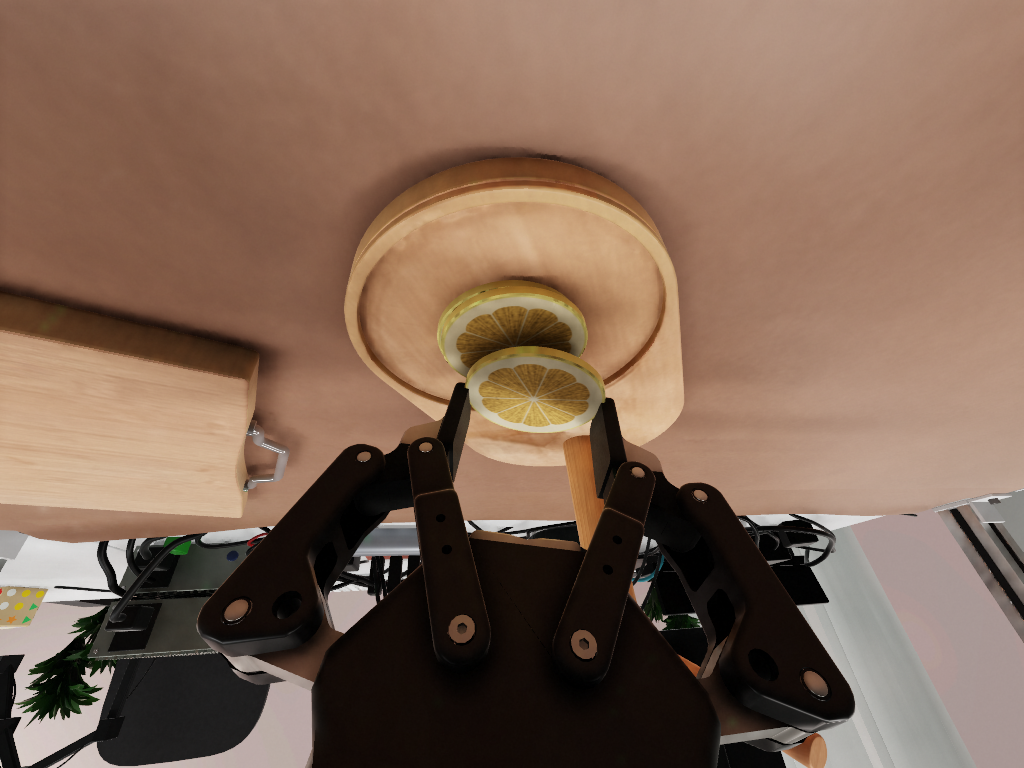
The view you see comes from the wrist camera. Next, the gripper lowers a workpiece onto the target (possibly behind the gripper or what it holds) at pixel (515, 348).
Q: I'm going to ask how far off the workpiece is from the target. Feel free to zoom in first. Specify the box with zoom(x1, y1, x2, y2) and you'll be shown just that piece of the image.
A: zoom(390, 210, 660, 480)
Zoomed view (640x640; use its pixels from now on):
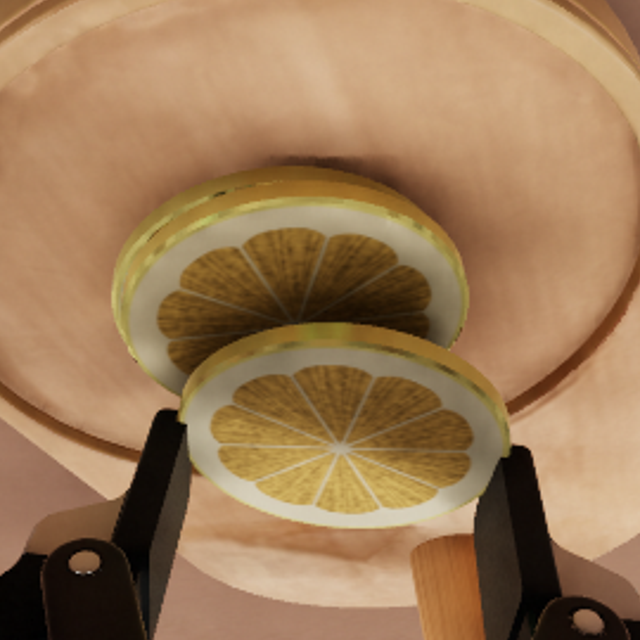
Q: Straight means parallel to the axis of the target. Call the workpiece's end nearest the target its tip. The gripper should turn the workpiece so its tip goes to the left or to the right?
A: So the tip goes to the left.
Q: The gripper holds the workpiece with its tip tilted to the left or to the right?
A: The tip is tilted to the right.
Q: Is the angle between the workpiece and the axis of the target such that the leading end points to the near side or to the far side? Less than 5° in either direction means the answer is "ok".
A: ok
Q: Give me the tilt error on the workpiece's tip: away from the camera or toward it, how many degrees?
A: Away from the camera, 3°
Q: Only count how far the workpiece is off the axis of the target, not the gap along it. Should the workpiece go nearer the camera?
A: Yes
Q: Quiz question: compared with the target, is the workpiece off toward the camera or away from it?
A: Away from it
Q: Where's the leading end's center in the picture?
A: [342, 429]
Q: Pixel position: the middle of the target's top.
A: [296, 327]
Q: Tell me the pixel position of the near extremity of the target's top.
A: [279, 199]
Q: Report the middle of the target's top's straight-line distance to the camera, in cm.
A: 15.3 cm
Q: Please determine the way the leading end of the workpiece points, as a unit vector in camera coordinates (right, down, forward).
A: [0.10, -0.81, 0.58]
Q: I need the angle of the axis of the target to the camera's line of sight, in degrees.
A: 52
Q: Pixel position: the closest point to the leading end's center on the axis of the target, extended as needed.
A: [300, 376]
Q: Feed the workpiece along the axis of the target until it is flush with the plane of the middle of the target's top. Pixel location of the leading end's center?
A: [337, 383]
